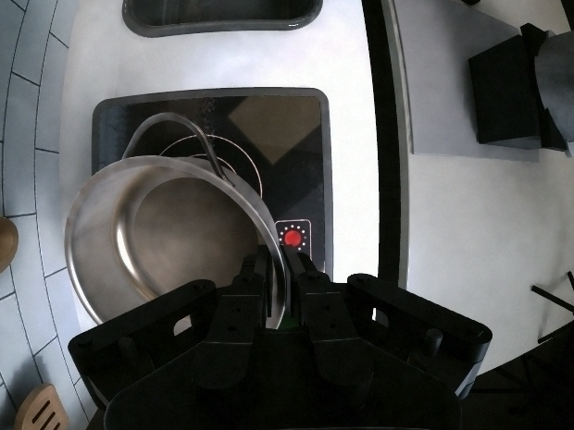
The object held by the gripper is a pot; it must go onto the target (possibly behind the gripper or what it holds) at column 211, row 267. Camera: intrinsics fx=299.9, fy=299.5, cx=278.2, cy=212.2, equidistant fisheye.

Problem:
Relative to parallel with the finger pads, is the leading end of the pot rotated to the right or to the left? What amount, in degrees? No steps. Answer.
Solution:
Right, 4 deg

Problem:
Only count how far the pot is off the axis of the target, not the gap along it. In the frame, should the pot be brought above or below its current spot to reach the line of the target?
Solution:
Below

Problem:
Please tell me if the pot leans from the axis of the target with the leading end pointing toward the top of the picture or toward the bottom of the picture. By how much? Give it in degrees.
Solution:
Up, 12 deg

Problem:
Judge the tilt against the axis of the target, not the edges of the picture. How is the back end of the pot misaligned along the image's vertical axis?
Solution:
Tilted down
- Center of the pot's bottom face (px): x=192, y=243
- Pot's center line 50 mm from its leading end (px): x=161, y=281
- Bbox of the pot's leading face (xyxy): [125, 165, 270, 308]
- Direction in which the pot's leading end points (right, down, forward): [0.05, -0.28, 0.96]
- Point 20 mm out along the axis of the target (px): x=208, y=274
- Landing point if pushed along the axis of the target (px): x=200, y=234
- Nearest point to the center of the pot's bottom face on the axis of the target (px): x=205, y=282
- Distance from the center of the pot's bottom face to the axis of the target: 27.1 mm
